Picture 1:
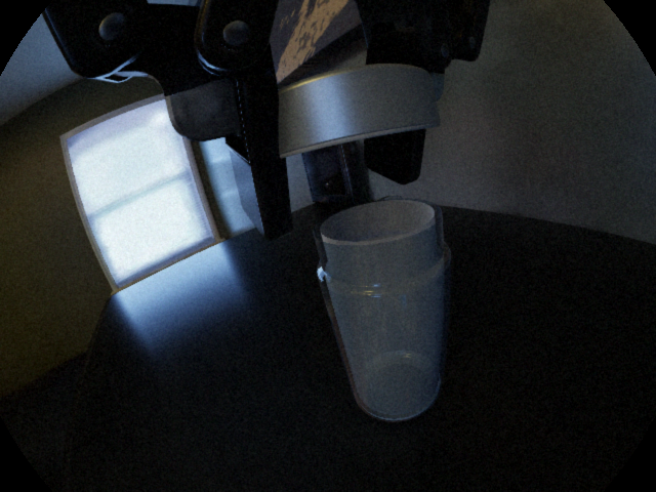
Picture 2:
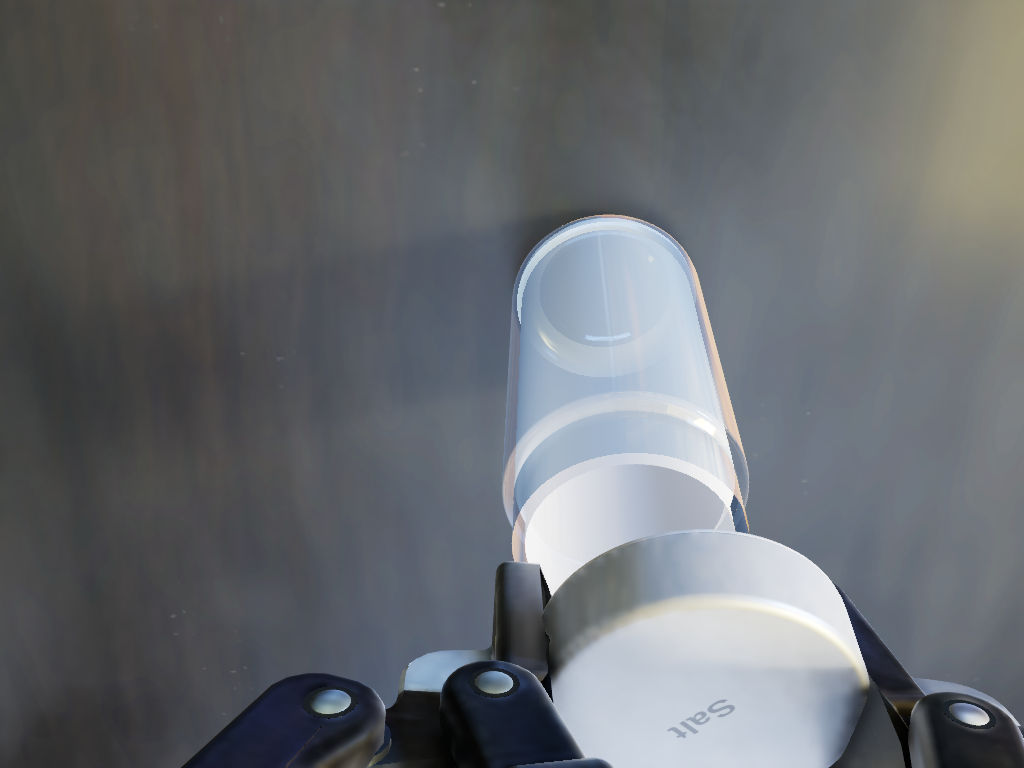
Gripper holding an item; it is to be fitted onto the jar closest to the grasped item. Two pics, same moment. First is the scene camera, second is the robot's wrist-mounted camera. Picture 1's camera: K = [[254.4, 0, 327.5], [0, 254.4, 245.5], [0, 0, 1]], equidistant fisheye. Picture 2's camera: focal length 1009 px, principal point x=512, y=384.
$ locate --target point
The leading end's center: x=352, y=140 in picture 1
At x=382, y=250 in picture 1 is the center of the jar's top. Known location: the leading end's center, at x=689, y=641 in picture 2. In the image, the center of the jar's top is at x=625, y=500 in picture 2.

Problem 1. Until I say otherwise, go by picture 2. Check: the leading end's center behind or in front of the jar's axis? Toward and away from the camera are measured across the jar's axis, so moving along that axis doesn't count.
in front
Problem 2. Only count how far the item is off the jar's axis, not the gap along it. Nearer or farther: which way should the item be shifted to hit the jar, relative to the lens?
Farther
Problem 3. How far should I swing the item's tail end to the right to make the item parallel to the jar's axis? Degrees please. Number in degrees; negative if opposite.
0
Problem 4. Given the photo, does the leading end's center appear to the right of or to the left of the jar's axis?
right
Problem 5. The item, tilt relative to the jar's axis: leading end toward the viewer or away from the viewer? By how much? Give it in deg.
0°
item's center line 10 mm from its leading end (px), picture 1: x=343, y=102
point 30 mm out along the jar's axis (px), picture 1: x=364, y=154
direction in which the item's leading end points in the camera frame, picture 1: [0.23, 0.89, 0.38]
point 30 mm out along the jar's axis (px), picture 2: x=638, y=632
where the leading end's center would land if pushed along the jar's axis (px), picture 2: x=665, y=485
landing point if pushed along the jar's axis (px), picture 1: x=376, y=262
